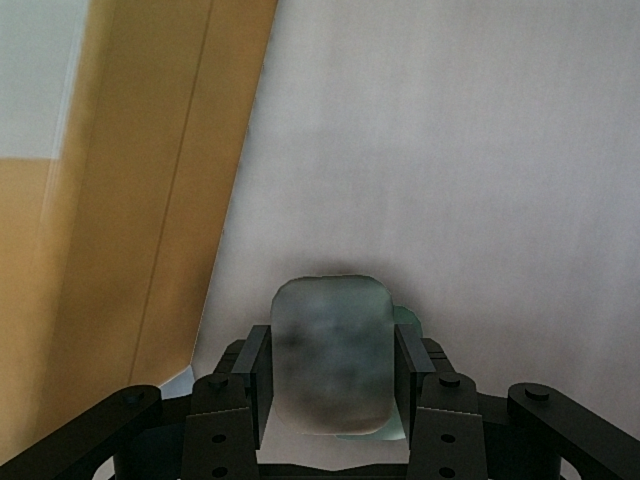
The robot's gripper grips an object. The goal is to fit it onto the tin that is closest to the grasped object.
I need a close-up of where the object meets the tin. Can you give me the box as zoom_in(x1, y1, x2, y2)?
zoom_in(150, 100, 530, 480)
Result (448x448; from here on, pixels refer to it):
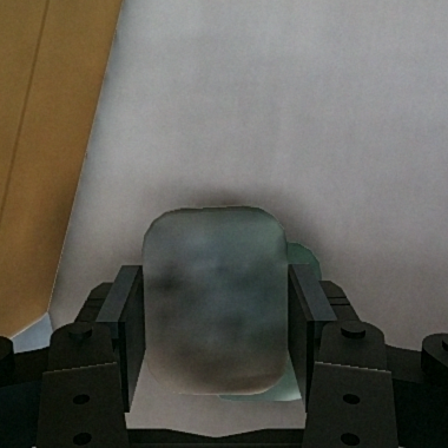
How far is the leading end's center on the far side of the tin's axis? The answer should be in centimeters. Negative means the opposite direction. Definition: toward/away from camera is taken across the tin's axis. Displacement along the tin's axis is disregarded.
-1.9
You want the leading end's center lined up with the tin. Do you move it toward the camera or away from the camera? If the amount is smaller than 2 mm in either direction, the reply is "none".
Away
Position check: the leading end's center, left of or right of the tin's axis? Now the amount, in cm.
Left, 1.2 cm
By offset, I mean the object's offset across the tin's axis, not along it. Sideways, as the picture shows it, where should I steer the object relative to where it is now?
Further right
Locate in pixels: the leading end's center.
(215, 299)
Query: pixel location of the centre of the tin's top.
(261, 324)
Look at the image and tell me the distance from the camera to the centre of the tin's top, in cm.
18.2 cm
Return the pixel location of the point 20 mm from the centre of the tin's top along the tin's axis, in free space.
(268, 355)
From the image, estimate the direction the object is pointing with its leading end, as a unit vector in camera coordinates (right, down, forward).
[0.03, -0.14, 0.99]
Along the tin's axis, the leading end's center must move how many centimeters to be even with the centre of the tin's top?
2.1 cm
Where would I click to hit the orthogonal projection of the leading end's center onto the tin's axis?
(268, 356)
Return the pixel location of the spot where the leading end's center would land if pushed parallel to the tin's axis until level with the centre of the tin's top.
(214, 273)
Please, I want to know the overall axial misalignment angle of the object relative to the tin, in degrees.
1 deg
